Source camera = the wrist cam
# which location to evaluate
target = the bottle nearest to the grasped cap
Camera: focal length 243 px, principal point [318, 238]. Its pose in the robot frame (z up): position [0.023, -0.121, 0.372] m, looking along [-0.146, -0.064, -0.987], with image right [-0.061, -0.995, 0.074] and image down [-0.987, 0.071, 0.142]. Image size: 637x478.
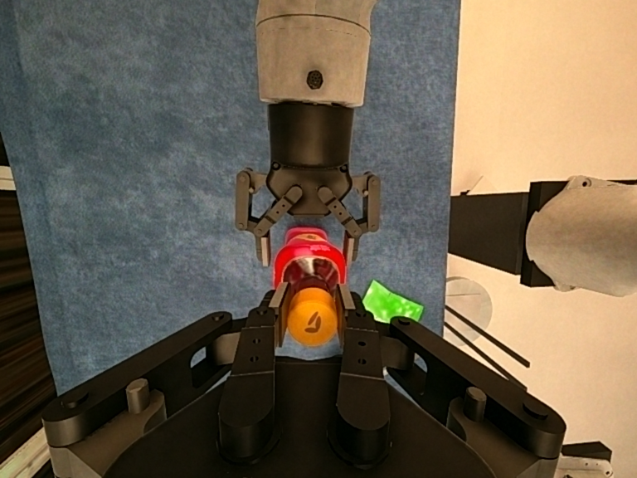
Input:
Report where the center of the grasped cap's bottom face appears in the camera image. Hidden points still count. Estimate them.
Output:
[312, 309]

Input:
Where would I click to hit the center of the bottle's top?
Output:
[313, 302]

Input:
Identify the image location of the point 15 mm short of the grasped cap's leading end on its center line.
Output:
[312, 321]

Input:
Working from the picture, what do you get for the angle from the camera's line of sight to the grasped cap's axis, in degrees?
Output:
28°

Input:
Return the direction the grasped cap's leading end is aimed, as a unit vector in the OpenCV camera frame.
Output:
[-0.01, -0.21, 0.98]

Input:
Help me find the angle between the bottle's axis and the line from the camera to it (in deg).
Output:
23°

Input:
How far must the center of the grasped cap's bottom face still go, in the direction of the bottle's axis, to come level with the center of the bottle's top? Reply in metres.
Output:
0.0046 m

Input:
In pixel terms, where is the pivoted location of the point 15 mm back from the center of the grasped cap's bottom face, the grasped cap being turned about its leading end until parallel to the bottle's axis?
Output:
[314, 320]

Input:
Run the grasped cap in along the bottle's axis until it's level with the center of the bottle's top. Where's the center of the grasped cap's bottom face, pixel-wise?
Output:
[312, 306]

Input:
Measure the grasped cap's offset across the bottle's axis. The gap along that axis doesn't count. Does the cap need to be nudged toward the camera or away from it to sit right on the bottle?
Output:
Toward it

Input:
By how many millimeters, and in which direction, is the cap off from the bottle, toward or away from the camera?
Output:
2.5 mm away from the camera

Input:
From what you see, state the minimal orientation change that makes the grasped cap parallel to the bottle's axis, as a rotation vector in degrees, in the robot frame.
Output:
[4, 4, 0]

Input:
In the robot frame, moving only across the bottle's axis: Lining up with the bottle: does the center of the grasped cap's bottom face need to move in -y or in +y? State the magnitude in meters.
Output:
-y, 0.0009 m

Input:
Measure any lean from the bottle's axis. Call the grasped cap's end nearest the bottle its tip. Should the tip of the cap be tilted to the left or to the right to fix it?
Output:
The tip should be tilted to the left.

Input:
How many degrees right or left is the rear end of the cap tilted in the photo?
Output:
4° left.

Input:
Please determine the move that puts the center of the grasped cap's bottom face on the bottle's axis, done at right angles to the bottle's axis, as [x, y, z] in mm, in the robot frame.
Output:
[2.5, -0.9, 0.0]

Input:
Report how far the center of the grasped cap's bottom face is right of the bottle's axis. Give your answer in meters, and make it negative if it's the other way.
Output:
-0.0011

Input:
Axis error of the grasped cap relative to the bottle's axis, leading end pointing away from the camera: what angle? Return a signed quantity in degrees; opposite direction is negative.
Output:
-3
